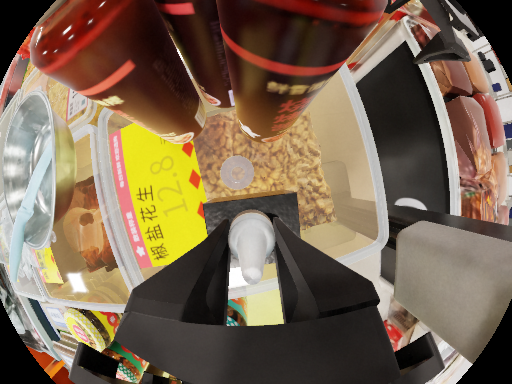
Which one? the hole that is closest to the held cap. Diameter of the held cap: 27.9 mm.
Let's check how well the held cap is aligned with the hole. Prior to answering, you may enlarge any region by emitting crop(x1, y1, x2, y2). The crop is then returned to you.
crop(200, 170, 320, 290)
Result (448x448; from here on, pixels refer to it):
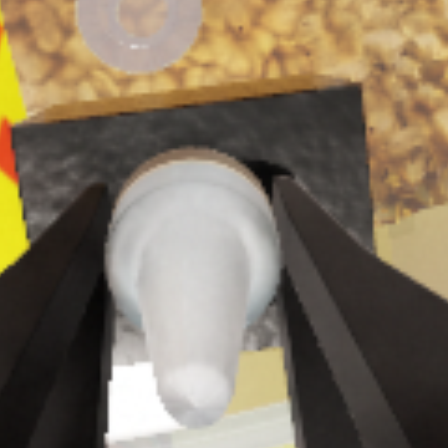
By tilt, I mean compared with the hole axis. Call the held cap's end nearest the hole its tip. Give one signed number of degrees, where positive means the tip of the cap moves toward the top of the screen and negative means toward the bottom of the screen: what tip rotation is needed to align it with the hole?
-4
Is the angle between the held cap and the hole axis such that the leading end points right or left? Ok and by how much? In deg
0°
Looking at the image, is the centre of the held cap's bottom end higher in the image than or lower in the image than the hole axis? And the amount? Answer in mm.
Higher, 3.5 mm
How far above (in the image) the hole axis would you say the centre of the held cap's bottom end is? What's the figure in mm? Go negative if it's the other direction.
3.5
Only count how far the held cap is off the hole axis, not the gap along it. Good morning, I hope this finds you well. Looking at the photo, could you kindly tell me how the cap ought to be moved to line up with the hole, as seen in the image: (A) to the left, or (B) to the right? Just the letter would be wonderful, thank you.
B
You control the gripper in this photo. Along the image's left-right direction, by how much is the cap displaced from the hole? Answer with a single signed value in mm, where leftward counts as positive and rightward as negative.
+9.5 mm
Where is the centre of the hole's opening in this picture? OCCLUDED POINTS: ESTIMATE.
(244, 237)
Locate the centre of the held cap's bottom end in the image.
(192, 223)
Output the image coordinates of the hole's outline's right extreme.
(323, 235)
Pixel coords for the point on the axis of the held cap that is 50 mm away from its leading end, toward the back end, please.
(197, 365)
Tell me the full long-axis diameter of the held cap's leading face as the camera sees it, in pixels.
159 px
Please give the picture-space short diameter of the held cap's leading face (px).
148 px
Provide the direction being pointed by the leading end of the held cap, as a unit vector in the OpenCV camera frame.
[-0.03, -0.12, 0.99]
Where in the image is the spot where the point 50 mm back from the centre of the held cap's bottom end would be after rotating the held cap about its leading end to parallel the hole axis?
(198, 336)
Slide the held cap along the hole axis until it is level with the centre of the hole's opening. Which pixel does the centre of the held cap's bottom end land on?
(192, 219)
